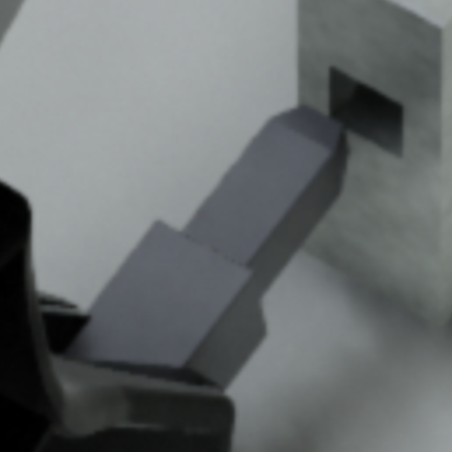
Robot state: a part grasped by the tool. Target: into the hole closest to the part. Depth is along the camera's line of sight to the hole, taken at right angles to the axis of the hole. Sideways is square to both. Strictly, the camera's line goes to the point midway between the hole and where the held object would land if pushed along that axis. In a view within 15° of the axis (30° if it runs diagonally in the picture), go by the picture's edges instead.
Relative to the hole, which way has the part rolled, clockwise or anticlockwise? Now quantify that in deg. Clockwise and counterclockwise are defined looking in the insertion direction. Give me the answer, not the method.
1 deg anticlockwise
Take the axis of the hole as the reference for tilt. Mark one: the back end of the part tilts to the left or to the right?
right
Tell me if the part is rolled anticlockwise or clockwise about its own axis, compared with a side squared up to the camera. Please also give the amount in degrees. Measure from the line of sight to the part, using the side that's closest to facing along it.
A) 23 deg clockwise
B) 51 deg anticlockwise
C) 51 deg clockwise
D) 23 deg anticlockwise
D
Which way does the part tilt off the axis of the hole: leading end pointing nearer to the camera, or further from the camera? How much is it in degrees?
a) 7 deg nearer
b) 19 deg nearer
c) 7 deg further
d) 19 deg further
a
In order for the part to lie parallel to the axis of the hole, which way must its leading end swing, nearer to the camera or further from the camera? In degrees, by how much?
7 deg further
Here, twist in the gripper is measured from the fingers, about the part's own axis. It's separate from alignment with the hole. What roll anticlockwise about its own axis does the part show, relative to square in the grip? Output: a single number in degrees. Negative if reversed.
1
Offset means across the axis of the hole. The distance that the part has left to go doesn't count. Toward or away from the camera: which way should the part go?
Toward the camera
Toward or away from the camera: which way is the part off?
Away from the camera
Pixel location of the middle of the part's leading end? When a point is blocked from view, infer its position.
(327, 125)
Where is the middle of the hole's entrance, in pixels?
(366, 112)
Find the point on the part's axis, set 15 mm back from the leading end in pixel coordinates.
(241, 237)
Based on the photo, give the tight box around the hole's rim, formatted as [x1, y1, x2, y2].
[329, 64, 403, 159]
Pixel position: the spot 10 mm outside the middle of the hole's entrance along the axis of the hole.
(308, 179)
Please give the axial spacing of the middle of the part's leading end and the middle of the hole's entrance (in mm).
2
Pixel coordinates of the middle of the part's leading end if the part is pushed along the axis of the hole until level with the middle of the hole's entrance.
(337, 114)
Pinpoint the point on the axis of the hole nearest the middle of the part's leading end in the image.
(355, 124)
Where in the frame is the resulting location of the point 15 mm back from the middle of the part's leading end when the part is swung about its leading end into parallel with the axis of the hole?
(239, 226)
